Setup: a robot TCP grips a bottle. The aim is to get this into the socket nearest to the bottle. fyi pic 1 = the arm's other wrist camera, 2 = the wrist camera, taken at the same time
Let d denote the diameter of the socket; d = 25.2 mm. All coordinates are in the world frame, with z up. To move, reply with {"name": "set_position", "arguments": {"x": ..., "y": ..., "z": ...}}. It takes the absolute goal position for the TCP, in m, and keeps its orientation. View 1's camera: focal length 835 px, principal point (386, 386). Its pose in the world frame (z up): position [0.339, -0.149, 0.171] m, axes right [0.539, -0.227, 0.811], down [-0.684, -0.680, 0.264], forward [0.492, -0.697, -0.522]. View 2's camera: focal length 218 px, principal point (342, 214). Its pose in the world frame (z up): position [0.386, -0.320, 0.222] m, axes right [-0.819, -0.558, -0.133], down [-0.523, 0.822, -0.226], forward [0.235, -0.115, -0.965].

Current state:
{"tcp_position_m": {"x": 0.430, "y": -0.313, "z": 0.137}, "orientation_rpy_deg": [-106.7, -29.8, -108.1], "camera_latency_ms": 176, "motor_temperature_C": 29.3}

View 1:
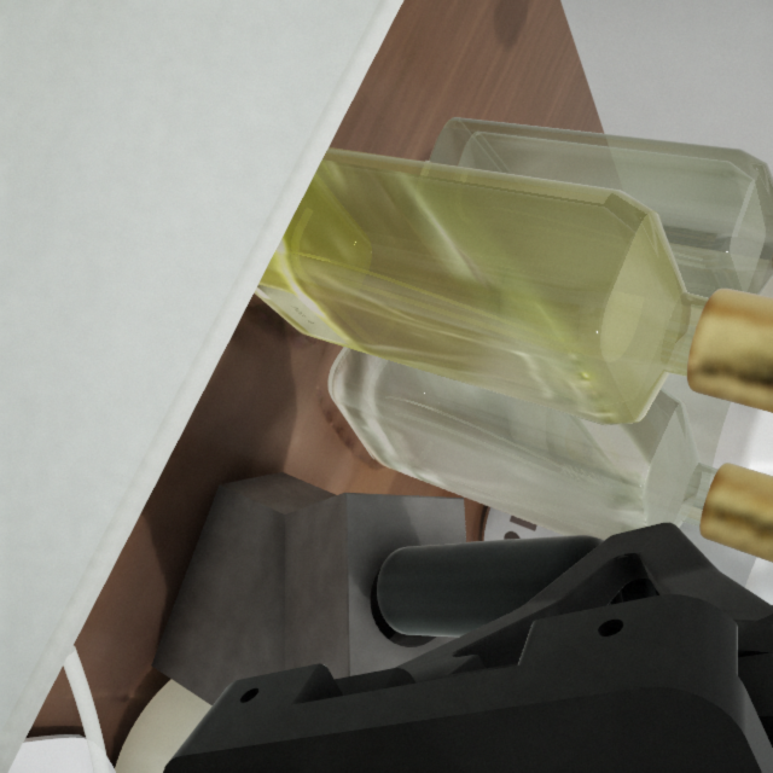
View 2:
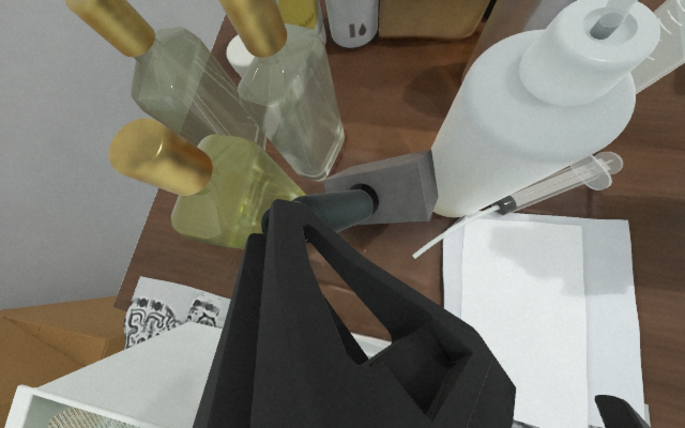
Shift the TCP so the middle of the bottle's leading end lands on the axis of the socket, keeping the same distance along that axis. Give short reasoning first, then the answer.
Now at {"x": 0.430, "y": -0.313, "z": 0.137}
Move by {"x": 0.000, "y": -0.003, "z": 0.003}
x: 0.430 + 0.000 = 0.430
y: -0.313 - 0.003 = -0.316
z: 0.137 + 0.003 = 0.140
Answer: {"name": "set_position", "arguments": {"x": 0.430, "y": -0.316, "z": 0.140}}
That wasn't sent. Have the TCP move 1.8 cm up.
{"name": "set_position", "arguments": {"x": 0.430, "y": -0.313, "z": 0.155}}
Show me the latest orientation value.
[-106.7, -29.8, -108.1]
